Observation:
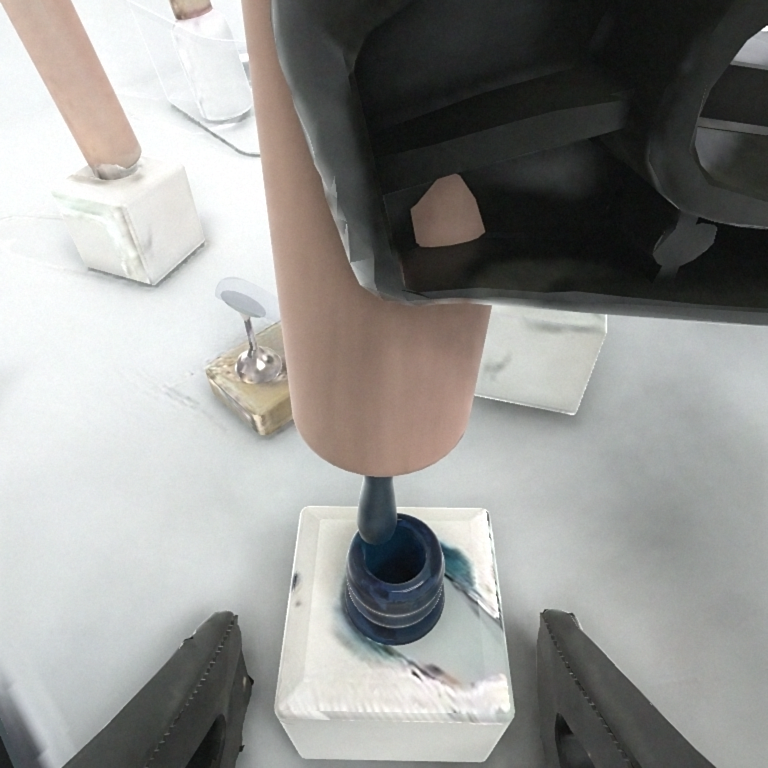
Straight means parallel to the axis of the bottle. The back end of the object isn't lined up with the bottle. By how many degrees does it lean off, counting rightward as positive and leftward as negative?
+2.0°
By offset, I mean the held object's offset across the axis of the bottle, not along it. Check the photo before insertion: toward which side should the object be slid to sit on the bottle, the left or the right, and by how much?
The right, 2.3 mm
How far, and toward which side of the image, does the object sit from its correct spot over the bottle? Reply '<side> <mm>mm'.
left 2.3mm
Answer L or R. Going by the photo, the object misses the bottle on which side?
L
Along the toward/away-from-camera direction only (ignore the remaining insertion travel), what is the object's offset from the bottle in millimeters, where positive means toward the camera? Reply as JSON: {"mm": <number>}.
{"mm": -1.9}
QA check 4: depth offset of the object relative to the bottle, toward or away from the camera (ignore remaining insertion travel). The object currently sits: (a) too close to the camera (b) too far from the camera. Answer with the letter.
b
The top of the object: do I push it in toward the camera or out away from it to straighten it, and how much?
Out away from the camera, 2.1 degrees
